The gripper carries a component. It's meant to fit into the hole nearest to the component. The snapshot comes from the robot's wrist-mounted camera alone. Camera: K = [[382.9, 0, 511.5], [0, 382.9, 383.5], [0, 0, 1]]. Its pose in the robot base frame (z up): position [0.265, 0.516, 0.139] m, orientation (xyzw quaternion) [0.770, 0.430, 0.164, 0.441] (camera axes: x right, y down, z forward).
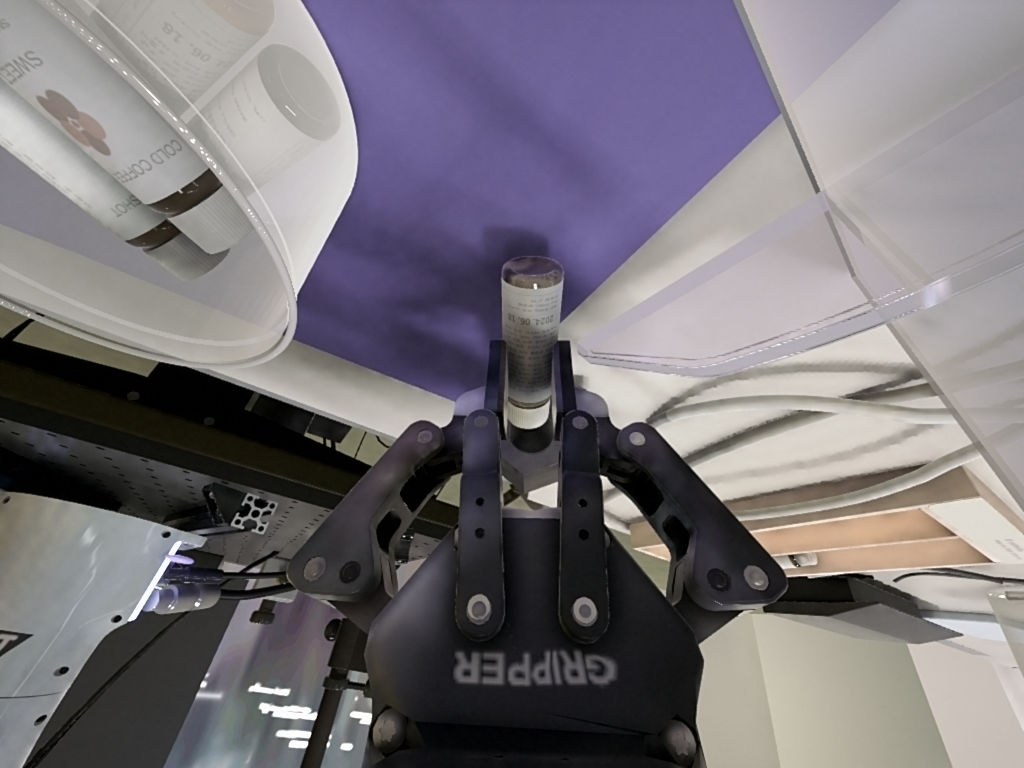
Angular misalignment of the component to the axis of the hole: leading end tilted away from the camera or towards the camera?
towards
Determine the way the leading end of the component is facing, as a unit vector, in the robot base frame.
[0.80, -0.53, 0.29]
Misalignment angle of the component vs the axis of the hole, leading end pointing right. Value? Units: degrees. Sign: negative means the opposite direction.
-2
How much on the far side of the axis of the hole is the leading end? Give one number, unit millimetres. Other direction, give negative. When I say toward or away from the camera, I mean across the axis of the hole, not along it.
-0.2
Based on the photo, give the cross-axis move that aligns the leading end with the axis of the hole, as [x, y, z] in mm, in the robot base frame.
[1.0, 1.5, -0.4]
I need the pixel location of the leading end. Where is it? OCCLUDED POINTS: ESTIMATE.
(527, 414)
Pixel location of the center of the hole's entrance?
(531, 432)
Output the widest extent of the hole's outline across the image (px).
45
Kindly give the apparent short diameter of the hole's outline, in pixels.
40
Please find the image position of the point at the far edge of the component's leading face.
(527, 400)
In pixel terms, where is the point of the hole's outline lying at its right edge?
(553, 432)
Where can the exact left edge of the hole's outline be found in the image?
(508, 432)
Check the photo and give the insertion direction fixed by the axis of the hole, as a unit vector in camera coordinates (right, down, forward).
[0.04, 0.56, 0.82]
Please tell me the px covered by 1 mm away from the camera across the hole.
1.6
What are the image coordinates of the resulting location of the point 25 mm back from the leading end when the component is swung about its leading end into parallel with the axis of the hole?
(527, 387)
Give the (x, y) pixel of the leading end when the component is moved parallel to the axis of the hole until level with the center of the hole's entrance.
(527, 432)
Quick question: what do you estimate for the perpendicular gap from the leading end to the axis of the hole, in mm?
1.9
